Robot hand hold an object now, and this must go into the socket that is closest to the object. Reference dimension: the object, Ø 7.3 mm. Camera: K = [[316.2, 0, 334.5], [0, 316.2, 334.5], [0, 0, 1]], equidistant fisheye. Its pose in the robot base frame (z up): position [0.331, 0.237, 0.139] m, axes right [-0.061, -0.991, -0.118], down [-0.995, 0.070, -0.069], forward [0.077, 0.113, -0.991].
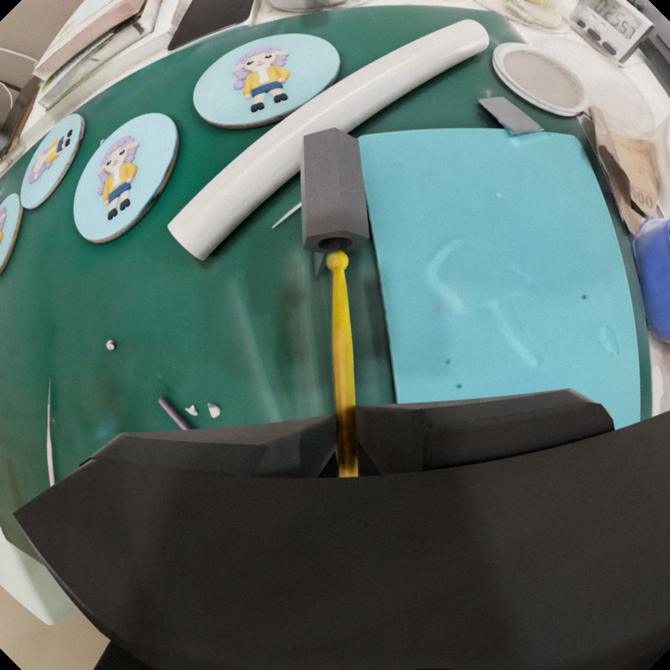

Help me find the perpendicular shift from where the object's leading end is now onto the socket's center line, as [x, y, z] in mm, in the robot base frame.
[0.0, 0.1, 1.6]
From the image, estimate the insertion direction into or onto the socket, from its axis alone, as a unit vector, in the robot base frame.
[1.00, 0.00, 0.00]
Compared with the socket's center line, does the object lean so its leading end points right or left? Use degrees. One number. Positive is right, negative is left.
0
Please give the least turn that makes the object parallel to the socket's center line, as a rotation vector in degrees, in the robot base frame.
[0, 3, 1]
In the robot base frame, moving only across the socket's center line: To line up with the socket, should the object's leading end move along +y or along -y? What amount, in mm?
0.1 mm +y
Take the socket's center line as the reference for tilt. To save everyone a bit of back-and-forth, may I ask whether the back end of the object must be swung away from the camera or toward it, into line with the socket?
Toward
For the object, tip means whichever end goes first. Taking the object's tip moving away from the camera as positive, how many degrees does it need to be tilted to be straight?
3°
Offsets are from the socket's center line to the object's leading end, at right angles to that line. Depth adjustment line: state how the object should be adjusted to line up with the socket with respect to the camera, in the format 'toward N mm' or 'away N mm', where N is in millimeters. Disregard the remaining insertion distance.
toward 1.6 mm
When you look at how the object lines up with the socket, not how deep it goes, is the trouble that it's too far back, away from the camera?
Yes
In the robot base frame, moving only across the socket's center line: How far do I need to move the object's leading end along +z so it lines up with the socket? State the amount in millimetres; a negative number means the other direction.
1.6
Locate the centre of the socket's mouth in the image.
(335, 243)
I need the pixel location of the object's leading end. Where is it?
(336, 250)
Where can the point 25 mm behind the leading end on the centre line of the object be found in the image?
(341, 328)
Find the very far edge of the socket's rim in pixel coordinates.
(335, 249)
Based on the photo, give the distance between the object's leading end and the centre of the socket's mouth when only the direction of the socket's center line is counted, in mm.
1.6
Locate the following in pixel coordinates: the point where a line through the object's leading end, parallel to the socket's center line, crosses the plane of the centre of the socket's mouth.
(336, 245)
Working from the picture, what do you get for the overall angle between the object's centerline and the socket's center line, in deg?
3
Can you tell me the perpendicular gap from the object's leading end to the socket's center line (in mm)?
1.6
